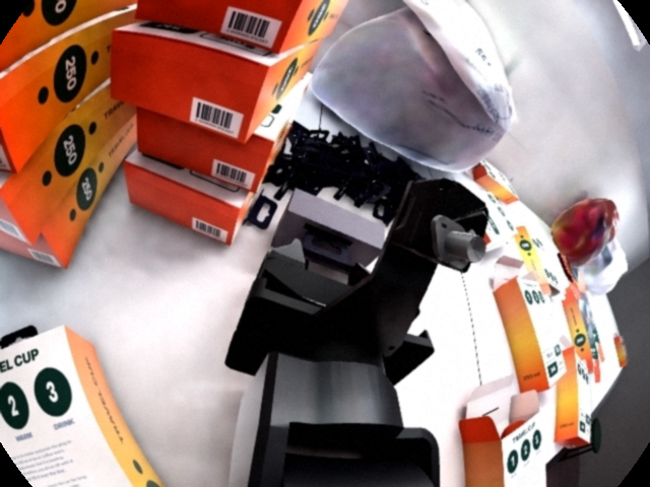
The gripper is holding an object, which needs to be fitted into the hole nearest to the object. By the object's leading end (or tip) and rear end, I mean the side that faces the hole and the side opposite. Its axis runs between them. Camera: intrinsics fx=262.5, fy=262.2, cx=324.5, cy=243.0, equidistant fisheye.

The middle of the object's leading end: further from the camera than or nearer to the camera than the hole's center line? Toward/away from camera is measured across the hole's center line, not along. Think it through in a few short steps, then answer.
Leading end at (328, 237), hole at (328, 235)
Gap along the axis ≈ 1.0 mm
Pushed straight in, it lands at (328, 236)
Its miss has a component of 1.7 px further from the camera
Scale that way ≈ 0.75 px/mm
Offset = 1.7 / 0.75 = 2.3 mm
Final answer: further

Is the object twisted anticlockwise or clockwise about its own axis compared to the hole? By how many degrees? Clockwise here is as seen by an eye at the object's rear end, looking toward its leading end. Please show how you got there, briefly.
Across its leading end, its midline runs from (308, 229) to (346, 245)
Matched to the hole, that would run from (308, 229) to (346, 245)
So it's rolled about 0°
Final answer: 0 degrees

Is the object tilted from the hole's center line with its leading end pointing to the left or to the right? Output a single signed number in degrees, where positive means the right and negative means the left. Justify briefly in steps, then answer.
Leading end at (328, 237)
20 mm back along its center line: (324, 255)
If it were straight, that would be at (325, 255)
The difference has a component of 0.1 px to the left
At about 1.2 px/mm, that's 0.1 / 1.2 = 0.1 mm
Its rear end leans asin(0.1 / 20) = 0° that way
Final answer: 0

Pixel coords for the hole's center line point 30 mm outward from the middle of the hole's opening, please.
(323, 262)

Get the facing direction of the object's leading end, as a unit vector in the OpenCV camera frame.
[0.13, -0.75, 0.64]
